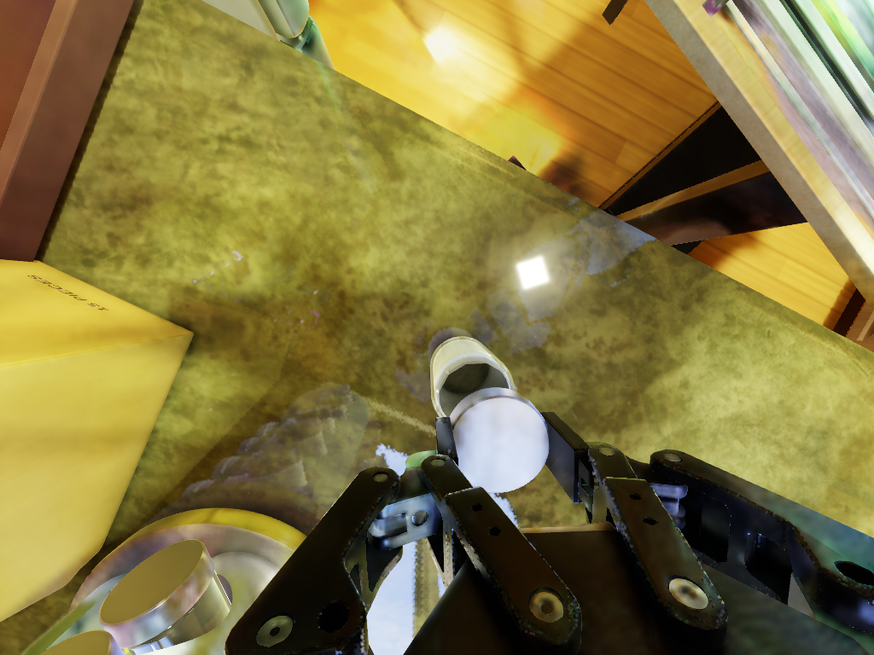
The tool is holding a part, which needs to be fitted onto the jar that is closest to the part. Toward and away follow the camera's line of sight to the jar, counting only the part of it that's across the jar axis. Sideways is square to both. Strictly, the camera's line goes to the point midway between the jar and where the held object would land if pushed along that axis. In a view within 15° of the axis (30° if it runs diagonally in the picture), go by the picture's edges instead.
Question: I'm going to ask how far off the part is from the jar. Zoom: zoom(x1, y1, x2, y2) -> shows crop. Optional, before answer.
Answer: zoom(360, 300, 580, 520)
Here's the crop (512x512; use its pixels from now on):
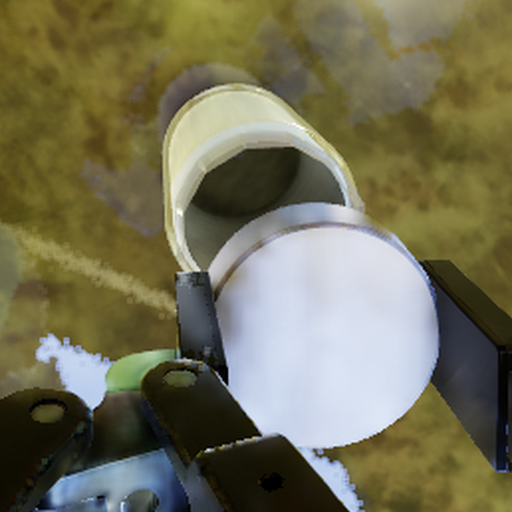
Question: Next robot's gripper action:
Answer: Shift the part 17.0 mm toward the viewer. Then guide it straight on.
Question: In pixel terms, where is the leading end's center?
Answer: (310, 310)
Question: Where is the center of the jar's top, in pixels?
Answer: (271, 233)
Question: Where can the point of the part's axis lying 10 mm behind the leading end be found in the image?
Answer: (321, 331)
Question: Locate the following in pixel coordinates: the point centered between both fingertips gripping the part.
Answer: (306, 307)
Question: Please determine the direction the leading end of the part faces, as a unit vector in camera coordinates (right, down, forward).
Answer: [-0.03, -0.09, 1.00]
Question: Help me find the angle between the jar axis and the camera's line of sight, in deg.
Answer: 19 deg
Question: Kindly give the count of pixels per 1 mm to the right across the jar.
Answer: 5.0
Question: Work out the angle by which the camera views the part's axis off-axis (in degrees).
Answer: 25 deg
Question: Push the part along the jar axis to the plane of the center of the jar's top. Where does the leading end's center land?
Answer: (308, 305)
